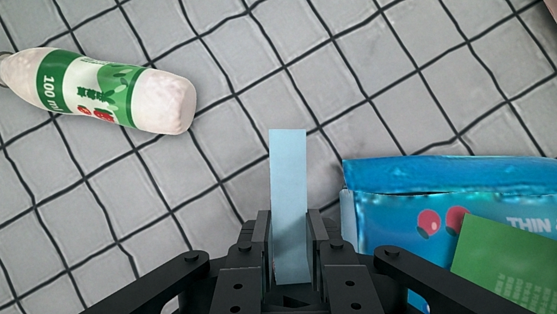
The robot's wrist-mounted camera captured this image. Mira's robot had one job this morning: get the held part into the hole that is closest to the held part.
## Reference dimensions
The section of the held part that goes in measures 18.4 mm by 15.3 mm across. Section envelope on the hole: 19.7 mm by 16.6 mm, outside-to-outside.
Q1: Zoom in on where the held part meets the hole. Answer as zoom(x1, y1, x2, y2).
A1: zoom(180, 110, 380, 310)
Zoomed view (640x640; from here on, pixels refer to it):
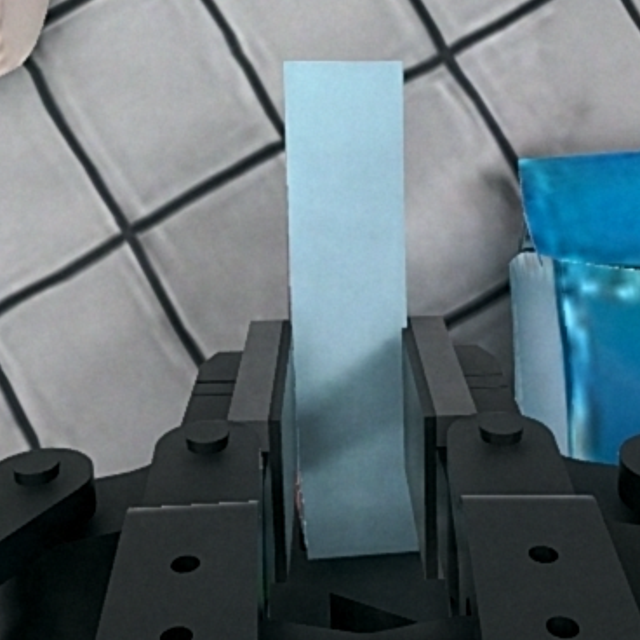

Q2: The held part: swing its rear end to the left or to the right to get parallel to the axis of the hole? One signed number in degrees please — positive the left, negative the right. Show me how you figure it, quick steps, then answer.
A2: Leading end at (355, 526)
50 mm back along its center line: (348, 227)
If it were straight, that would be at (343, 226)
The difference has a component of 5.4 px to the right
At about 6.57 px/mm, that's 5.4 / 6.57 = 0.8 mm
Its rear end leans asin(0.8 / 50) = 1° that way, so its leading end points to the left
Answer: +1

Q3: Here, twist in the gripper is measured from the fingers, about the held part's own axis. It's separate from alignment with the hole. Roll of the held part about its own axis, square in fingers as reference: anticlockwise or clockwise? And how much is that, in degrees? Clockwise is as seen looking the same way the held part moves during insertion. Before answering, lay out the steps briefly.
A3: Across its leading end, its midline runs from (300, 530) to (409, 522)
Square in the fingers, that would run from (299, 528) to (410, 525)
So it's rolled about 5° anticlockwise
Answer: 5° anticlockwise

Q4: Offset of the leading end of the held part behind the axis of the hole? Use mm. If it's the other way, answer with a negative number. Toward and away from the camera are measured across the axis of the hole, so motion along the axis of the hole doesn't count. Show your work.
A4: Leading end at (355, 526), hole at (355, 520)
Gap along the axis ≈ 1.4 mm
Pushed straight in, it lands at (355, 534)
Its miss has a component of 14.5 px toward the viewer
Scale that way ≈ 3.39 px/mm
Offset = 14.5 / 3.39 = 4.3 mm
Answer: -4.3

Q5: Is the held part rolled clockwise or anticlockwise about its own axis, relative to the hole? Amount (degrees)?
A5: 6° anticlockwise

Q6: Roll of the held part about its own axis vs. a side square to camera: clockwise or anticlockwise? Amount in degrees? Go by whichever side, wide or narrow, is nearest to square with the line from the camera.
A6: 6° anticlockwise

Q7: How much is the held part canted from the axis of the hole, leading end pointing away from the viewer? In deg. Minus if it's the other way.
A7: +1
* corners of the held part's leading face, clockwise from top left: (296, 505), (401, 497), (418, 550), (303, 559)
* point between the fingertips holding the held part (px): (348, 394)
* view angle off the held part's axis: 58°
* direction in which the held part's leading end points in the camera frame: [0.03, 0.98, 0.20]
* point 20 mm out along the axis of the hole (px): (350, 407)
